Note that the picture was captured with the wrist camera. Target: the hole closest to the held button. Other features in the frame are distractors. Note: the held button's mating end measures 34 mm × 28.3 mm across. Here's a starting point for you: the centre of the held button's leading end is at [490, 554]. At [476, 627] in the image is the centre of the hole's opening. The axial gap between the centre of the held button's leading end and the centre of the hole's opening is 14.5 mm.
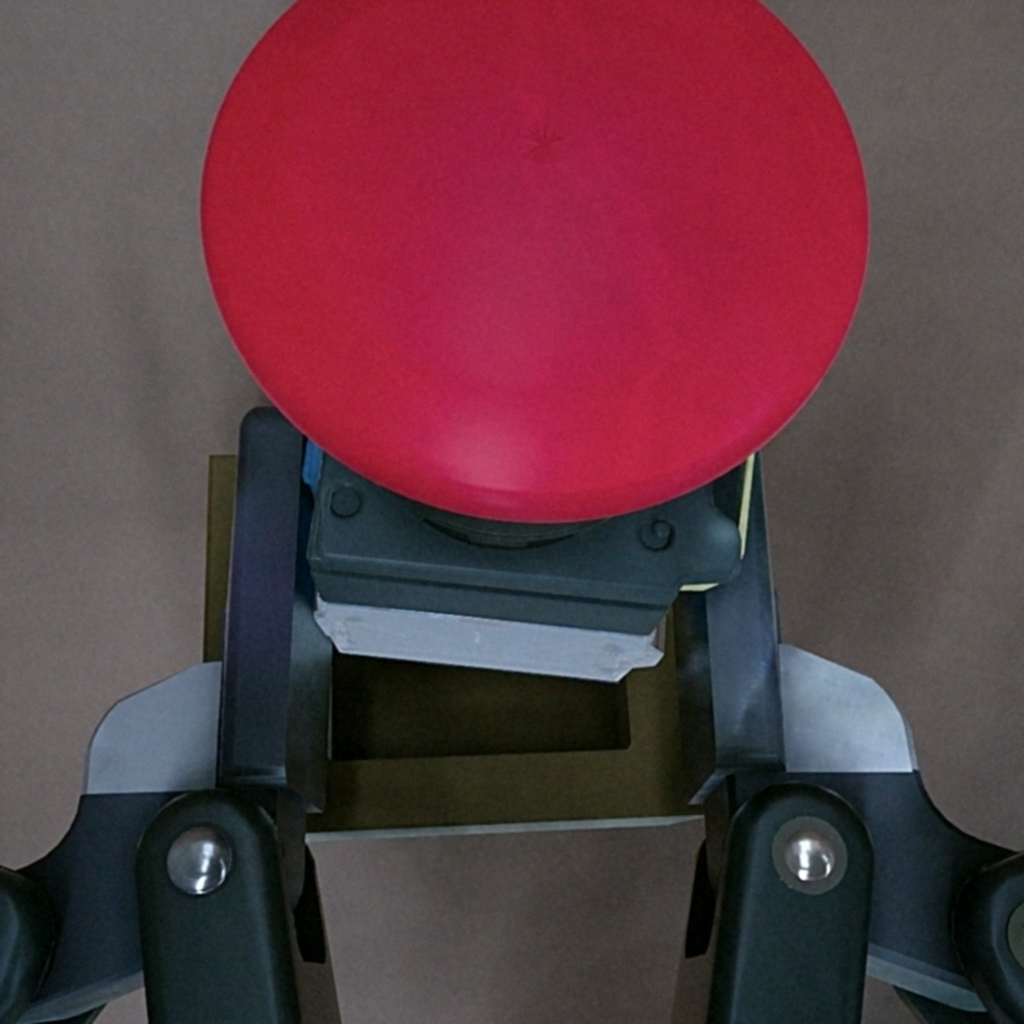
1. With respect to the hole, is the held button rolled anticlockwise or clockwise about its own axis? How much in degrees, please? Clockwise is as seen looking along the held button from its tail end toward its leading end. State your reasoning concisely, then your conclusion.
Across its leading end, its midline runs from [356, 540] to [624, 568]
Matched to the hole, that would run from [355, 559] to [624, 550]
So it's rolled about 8° clockwise
=> Clockwise, 8°

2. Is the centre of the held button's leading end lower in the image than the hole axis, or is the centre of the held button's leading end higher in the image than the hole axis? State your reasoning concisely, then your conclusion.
Leading end at [490, 554], hole at [476, 627]
Gap along the axis ≈ 14.5 mm
Pushed straight in, it lands at [482, 583]
Its miss has a component of 43.4 px toward the top of the picture
Scale that way ≈ 7.5 px/mm
Offset = 43.4 / 7.5 = 5.8 mm
=> Higher

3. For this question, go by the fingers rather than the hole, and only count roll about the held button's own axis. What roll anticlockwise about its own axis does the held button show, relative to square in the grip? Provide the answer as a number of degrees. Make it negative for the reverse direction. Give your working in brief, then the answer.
Across its leading end, its midline runs from [356, 540] to [624, 568]
Square in the fingers, that would run from [355, 554] to [624, 554]
So it's rolled about 6° clockwise
=> -6

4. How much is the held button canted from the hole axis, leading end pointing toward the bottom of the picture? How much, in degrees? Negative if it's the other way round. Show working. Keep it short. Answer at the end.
Leading end at [490, 554]
50 mm back along its center line: [514, 377]
If it were straight, that would be at [537, 387]
The difference has a component of 8.6 px toward the top of the picture
At about 11.68 px/mm, that's 8.6 / 11.68 = 0.7 mm
Its tail end leans asin(0.7 / 50) = 1° that way, so its leading end points toward the bottom of the picture
=> +1
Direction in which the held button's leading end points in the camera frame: [-0.05, 0.31, 0.95]
